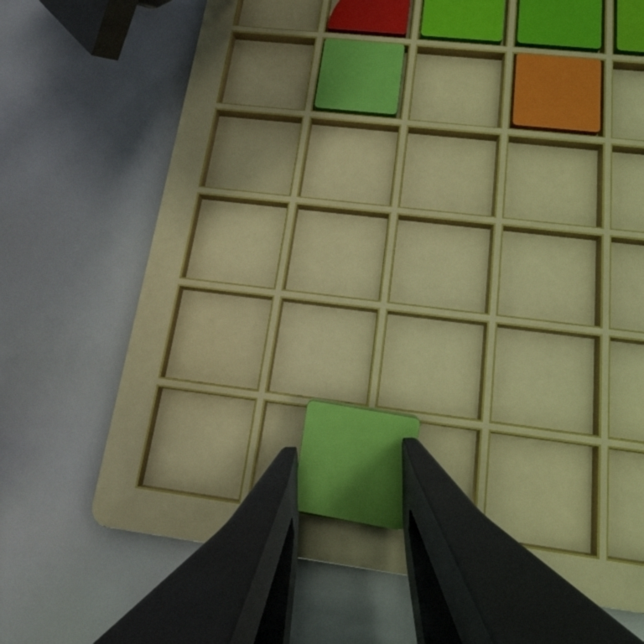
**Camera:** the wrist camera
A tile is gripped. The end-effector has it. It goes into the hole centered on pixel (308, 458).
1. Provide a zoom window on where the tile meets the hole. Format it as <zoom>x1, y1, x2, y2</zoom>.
<zoom>140, 274, 510, 644</zoom>
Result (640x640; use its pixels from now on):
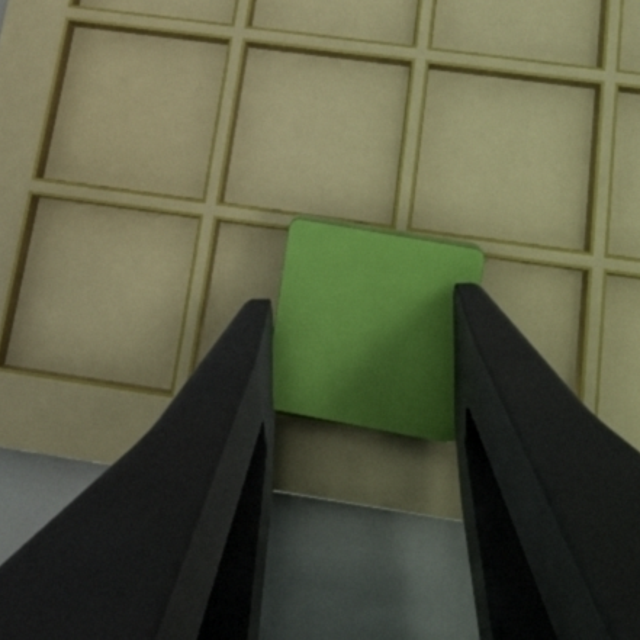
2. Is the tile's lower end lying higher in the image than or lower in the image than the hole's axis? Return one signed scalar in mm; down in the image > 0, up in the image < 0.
0.0
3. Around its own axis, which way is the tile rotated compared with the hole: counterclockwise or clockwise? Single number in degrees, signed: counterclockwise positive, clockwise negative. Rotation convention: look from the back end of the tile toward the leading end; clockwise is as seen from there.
-2
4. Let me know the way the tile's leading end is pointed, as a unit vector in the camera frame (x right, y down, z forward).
[0.11, -0.02, 0.99]
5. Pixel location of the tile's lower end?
(373, 321)
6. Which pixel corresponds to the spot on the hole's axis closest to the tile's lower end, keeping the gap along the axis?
(281, 321)
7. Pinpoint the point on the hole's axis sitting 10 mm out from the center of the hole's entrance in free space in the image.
(285, 320)
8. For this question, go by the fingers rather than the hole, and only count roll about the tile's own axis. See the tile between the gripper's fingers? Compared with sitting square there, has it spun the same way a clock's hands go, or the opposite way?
It has spun the same way as a clock's hands, by 9°.
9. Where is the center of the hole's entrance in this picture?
(290, 318)
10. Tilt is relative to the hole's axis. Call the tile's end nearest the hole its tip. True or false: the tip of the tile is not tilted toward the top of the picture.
False
